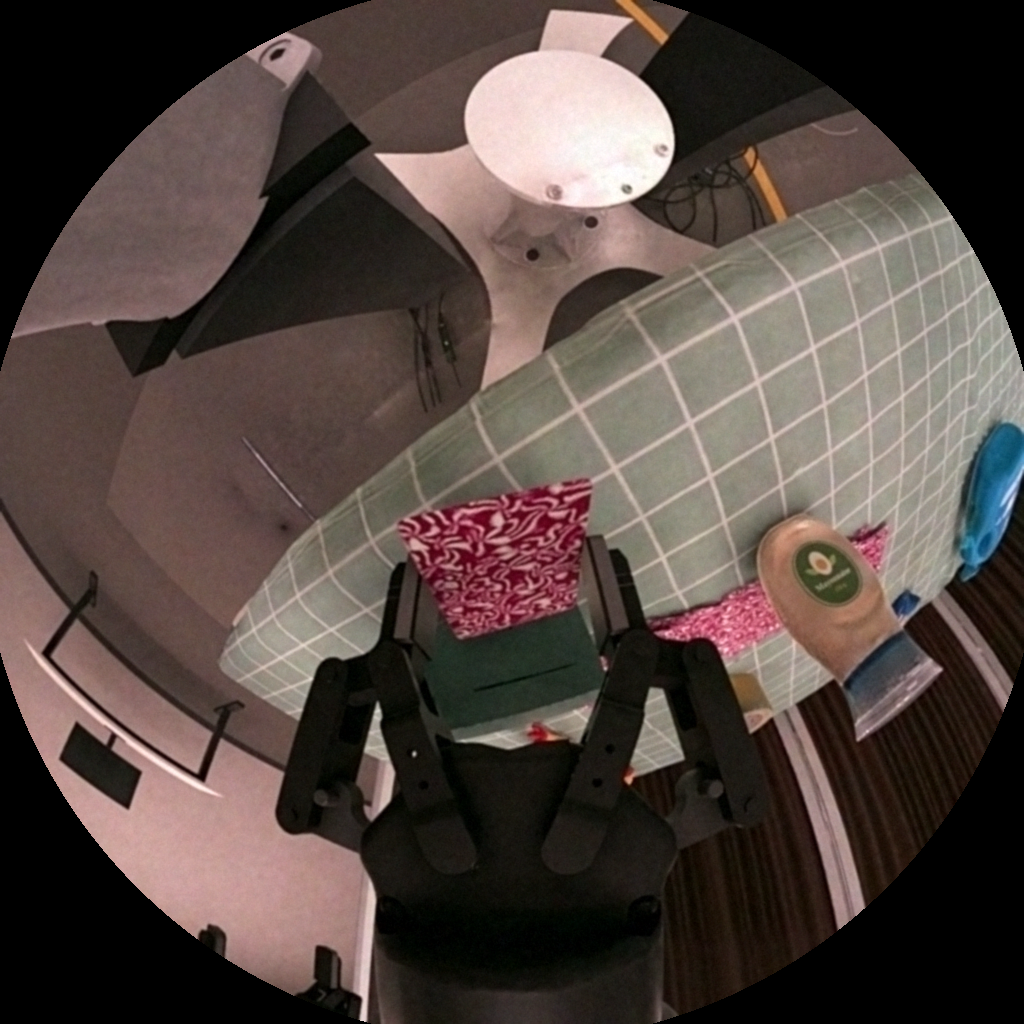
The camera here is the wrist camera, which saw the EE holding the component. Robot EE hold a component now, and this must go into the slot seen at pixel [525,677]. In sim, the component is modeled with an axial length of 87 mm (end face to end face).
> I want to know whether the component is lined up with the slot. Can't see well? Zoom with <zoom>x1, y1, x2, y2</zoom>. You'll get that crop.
<zoom>390, 420, 680, 710</zoom>
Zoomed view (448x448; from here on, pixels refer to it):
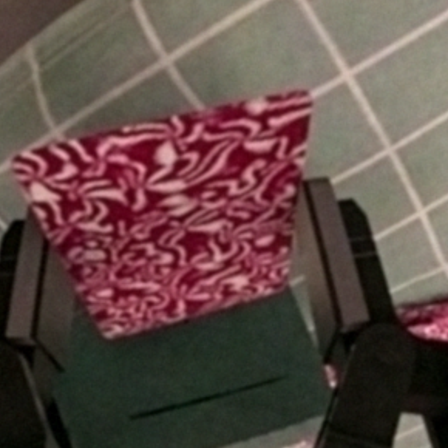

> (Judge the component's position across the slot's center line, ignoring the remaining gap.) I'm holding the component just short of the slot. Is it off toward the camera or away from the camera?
It's off away from the camera.
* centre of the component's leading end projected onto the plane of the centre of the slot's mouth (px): [202, 354]
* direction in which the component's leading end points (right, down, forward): [0.08, 0.64, 0.76]
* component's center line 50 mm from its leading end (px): [180, 229]

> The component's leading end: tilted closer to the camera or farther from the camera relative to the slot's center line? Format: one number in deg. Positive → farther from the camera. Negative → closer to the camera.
1

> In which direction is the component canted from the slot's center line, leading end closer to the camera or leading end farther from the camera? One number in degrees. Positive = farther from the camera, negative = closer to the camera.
1
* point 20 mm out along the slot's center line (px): [207, 380]
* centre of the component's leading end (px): [196, 315]
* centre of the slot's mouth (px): [209, 397]
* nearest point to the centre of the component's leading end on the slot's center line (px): [205, 365]
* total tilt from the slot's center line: 2°
